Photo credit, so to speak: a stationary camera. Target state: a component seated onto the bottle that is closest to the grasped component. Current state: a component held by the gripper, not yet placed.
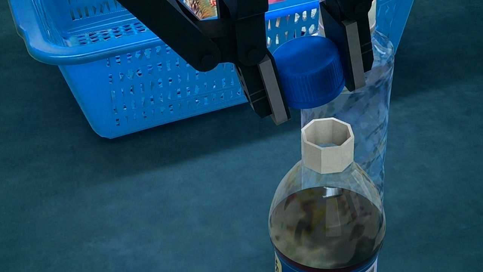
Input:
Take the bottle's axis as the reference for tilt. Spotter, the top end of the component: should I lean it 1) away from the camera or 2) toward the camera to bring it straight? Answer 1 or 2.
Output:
1
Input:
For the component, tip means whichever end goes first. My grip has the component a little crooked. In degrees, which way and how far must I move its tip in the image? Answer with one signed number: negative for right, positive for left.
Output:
10°
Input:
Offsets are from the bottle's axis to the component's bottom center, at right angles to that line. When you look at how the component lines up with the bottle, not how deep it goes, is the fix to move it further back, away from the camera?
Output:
Yes
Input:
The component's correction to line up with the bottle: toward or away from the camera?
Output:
Away
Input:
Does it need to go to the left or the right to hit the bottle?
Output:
right
